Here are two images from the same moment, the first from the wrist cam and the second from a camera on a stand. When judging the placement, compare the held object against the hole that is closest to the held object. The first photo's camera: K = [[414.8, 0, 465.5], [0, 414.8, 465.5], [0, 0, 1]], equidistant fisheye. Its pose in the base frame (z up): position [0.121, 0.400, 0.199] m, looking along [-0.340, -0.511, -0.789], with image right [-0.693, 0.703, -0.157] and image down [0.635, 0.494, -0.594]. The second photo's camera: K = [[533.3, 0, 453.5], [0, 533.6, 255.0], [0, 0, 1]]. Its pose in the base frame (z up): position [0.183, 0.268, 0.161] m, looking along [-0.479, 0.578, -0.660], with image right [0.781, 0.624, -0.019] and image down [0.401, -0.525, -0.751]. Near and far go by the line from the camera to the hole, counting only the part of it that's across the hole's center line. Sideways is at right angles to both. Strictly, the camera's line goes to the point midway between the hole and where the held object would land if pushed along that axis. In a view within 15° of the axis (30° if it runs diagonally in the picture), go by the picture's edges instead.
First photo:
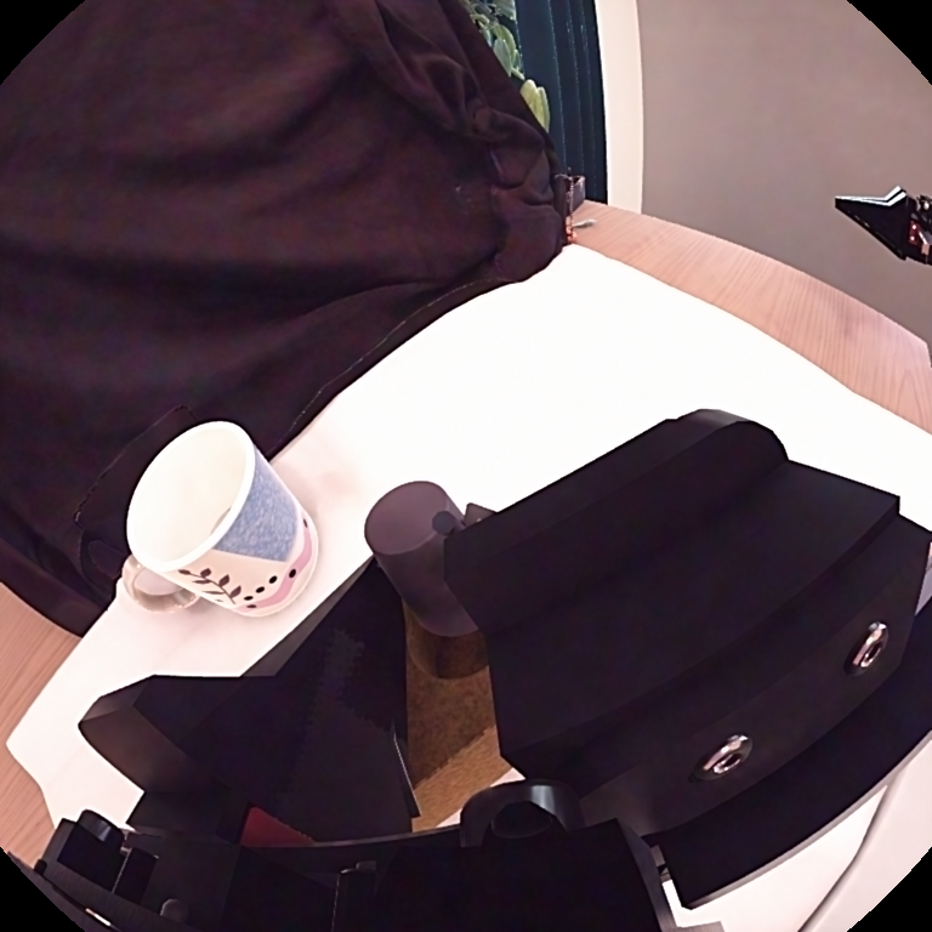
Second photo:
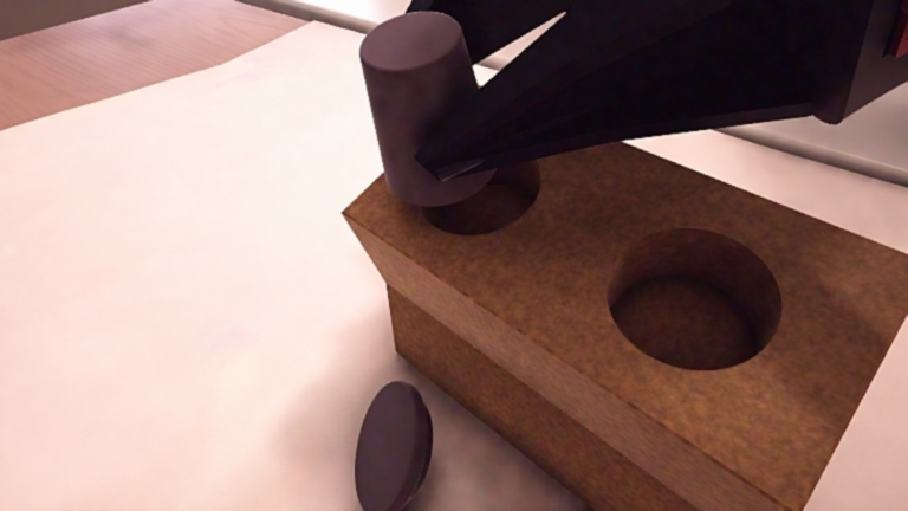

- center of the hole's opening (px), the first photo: (457, 626)

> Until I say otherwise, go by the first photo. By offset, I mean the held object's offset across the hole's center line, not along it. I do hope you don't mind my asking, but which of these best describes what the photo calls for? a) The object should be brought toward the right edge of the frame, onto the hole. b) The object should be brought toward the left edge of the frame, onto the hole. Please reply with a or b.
b

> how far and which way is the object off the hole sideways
6.8 mm right
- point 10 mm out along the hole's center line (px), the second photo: (469, 156)
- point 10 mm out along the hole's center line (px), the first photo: (443, 609)
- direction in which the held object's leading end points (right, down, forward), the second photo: [0.17, 0.59, 0.79]
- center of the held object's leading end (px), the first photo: (458, 589)

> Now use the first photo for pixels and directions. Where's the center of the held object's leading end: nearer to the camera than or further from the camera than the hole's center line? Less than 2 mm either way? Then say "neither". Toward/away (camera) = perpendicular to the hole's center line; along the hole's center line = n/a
further

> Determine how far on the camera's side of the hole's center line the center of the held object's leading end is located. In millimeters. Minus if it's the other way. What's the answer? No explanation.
-4.5
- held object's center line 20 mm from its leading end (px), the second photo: (424, 98)
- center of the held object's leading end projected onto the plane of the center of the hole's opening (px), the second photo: (447, 182)
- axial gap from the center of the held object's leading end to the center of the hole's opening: 7.7 mm
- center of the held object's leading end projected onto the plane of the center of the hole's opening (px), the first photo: (468, 602)

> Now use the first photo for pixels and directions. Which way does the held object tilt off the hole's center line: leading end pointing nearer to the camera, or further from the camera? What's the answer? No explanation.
further

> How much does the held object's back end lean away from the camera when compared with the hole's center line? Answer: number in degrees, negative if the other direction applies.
-4
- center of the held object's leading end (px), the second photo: (441, 163)
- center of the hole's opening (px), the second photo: (477, 183)
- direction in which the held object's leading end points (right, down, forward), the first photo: [0.34, 0.69, 0.64]
